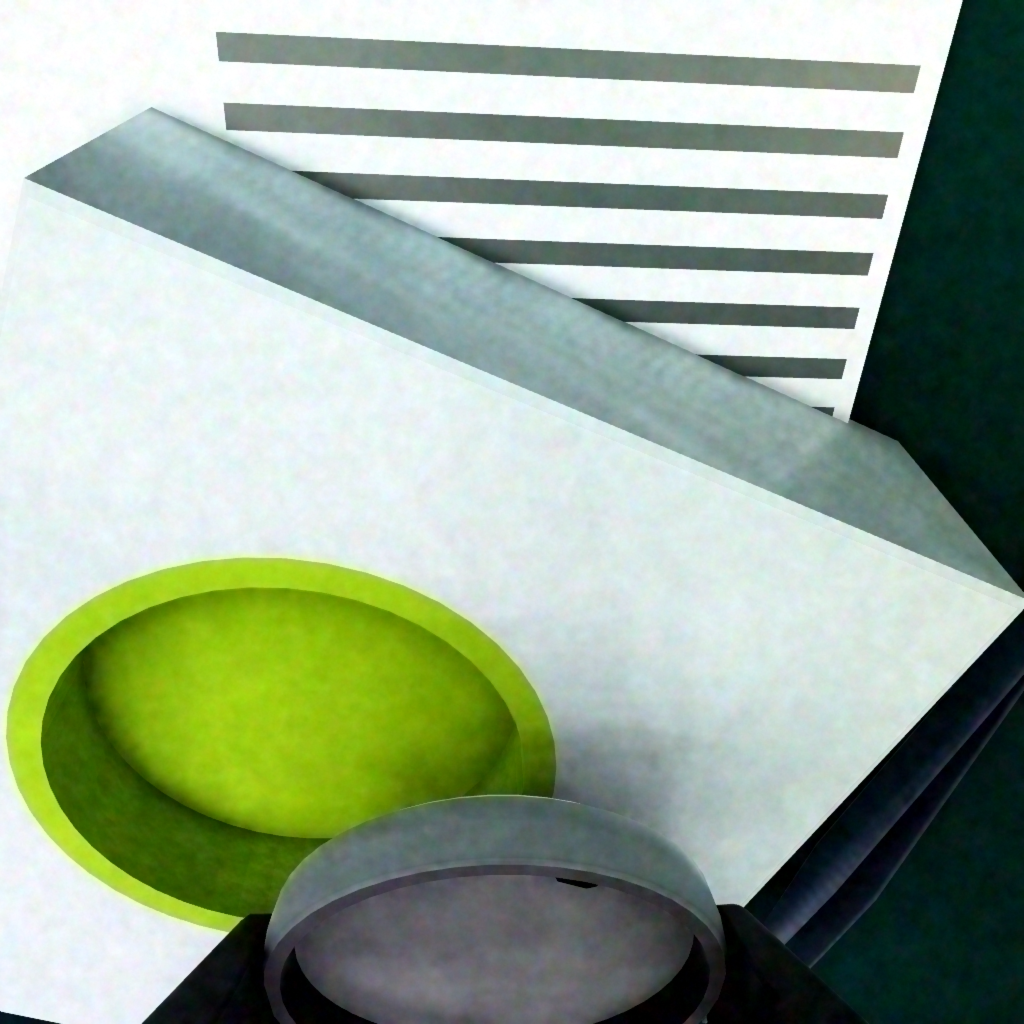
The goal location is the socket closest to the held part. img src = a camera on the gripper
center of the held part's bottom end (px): (494, 910)
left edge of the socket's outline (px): (42, 762)
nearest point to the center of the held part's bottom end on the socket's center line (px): (271, 858)
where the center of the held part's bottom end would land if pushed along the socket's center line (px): (492, 829)

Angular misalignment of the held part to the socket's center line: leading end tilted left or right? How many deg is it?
1° left
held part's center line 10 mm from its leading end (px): (496, 1002)
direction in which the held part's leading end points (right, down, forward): [-0.03, -0.61, 0.79]

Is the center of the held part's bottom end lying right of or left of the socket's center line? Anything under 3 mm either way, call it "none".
right
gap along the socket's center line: 10.9 mm

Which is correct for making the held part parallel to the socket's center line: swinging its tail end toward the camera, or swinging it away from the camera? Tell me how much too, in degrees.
6° toward

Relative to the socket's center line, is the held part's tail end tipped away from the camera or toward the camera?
away

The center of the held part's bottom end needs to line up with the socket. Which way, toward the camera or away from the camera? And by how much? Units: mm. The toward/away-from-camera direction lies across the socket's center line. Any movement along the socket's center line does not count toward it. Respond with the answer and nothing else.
6.9 mm toward

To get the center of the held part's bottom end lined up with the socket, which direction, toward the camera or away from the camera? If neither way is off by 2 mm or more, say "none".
toward
